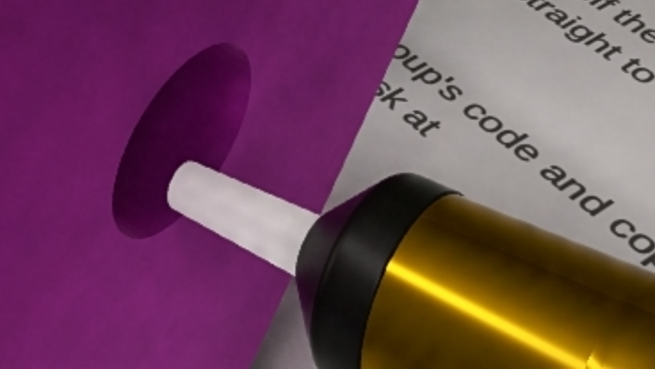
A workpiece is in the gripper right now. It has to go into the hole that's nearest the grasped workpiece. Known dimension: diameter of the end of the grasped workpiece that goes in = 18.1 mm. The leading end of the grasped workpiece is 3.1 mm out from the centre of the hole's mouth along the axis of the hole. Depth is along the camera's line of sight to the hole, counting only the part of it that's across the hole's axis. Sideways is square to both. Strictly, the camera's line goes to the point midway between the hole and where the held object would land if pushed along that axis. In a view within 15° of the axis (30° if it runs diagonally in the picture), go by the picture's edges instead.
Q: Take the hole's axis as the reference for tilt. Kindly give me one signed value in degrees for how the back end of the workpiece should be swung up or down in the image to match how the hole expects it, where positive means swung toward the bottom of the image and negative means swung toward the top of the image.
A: +6.3°
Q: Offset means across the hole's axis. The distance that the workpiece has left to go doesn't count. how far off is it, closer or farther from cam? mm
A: closer, 2 mm
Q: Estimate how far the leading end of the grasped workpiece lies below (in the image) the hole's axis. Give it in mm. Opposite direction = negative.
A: 4
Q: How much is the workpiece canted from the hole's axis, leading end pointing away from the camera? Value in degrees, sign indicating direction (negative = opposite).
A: 6.6
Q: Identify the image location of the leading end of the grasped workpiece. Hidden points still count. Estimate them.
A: [183, 185]
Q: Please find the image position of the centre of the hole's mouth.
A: [184, 141]
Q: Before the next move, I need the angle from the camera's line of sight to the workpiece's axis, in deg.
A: 59.4°
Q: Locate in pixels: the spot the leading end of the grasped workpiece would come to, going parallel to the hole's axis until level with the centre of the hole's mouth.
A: [158, 168]
